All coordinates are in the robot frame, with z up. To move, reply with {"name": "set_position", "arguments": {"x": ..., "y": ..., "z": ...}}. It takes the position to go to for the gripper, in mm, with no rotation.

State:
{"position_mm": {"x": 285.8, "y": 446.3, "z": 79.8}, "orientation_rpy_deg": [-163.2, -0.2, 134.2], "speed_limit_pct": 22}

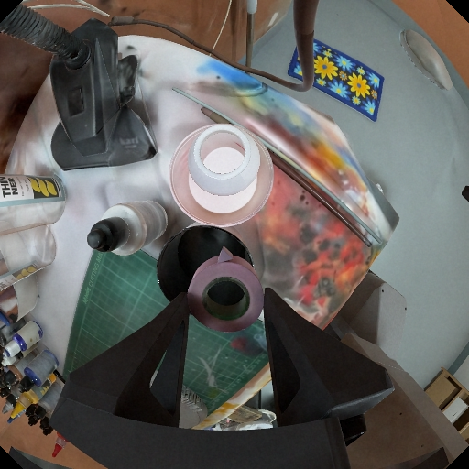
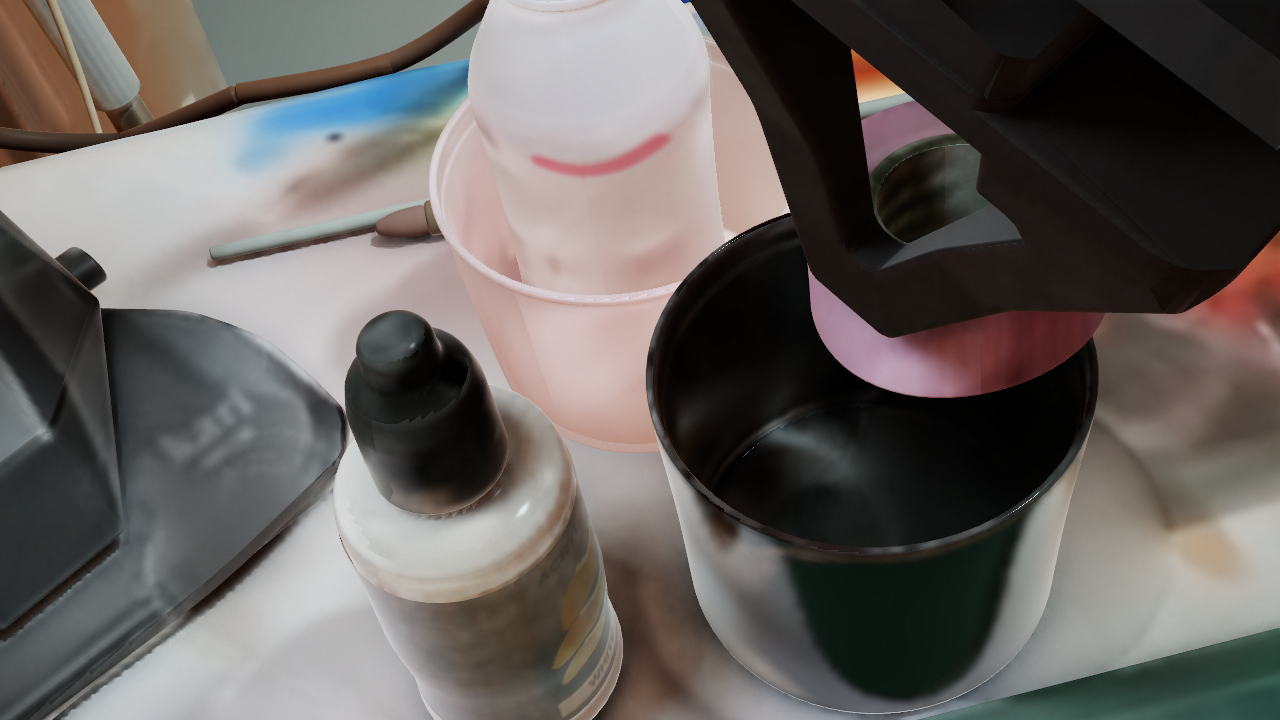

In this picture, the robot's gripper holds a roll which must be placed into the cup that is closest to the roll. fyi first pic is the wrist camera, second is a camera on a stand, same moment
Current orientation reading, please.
[-163.2, -0.2, 134.2]
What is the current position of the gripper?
{"x": 285.8, "y": 446.3, "z": 79.8}
